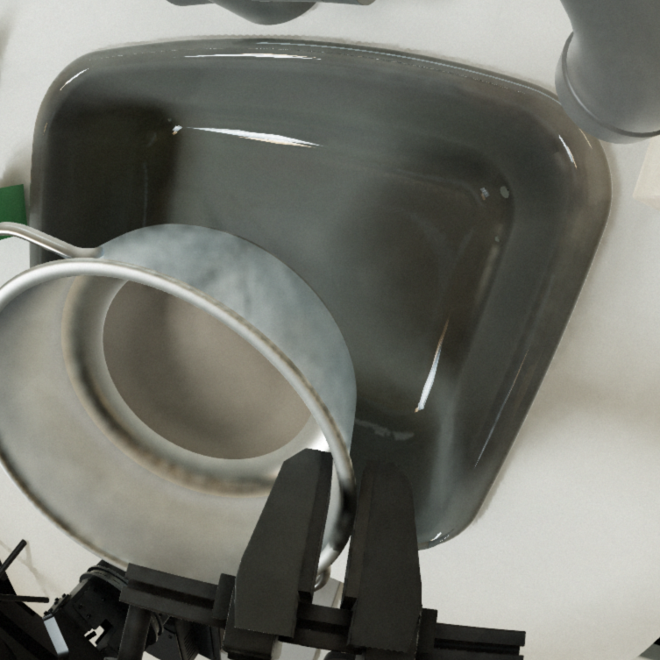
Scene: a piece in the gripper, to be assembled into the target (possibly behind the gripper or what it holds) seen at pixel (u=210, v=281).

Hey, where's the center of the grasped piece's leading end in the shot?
(202,371)

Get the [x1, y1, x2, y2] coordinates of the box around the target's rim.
[44, 72, 606, 558]

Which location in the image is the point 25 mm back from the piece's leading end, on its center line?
(172,414)

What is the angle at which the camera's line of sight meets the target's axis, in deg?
37.0

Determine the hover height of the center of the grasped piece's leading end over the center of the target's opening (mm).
19.7

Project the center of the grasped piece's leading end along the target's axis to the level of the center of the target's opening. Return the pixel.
(231,352)

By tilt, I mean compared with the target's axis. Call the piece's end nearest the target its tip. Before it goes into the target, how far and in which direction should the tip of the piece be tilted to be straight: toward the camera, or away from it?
5.6° toward the camera

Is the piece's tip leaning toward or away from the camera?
It's leaning away from the camera.

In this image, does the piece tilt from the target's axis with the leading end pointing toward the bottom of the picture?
No

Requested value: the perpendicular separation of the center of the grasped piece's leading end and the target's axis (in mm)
28.8
